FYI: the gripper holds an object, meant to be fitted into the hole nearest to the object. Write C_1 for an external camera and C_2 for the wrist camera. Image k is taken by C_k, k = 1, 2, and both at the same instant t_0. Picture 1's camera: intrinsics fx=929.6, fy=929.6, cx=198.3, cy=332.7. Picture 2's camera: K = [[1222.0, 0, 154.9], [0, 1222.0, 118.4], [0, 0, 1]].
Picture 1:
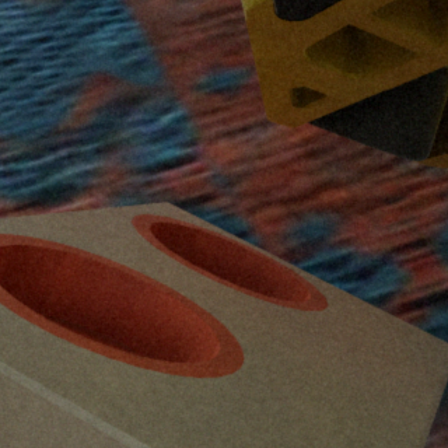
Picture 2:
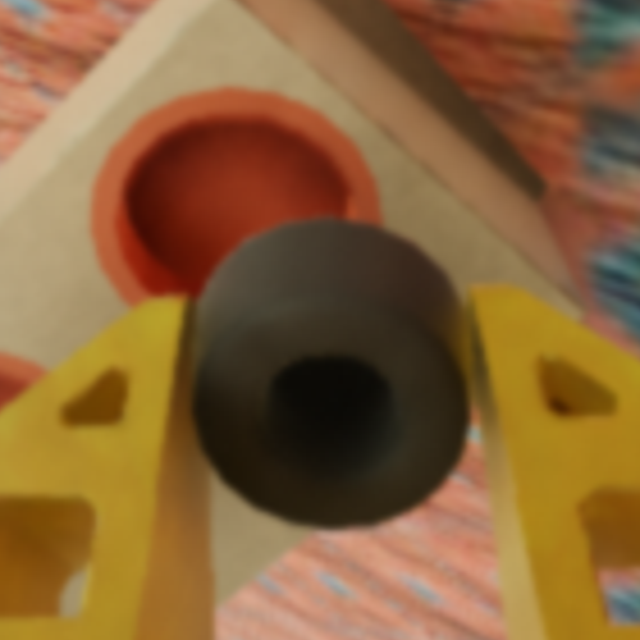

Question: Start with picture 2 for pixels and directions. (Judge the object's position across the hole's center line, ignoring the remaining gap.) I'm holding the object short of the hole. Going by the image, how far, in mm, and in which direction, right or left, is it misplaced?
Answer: 9.3 mm, right
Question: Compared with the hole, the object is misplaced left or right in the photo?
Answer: Right
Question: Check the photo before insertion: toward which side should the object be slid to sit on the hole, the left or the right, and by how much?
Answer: The left, 9.3 mm
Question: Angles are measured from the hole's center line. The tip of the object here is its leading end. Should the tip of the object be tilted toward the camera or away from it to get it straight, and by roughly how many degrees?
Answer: Toward the camera, 2°
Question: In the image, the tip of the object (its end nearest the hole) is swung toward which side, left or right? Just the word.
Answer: right
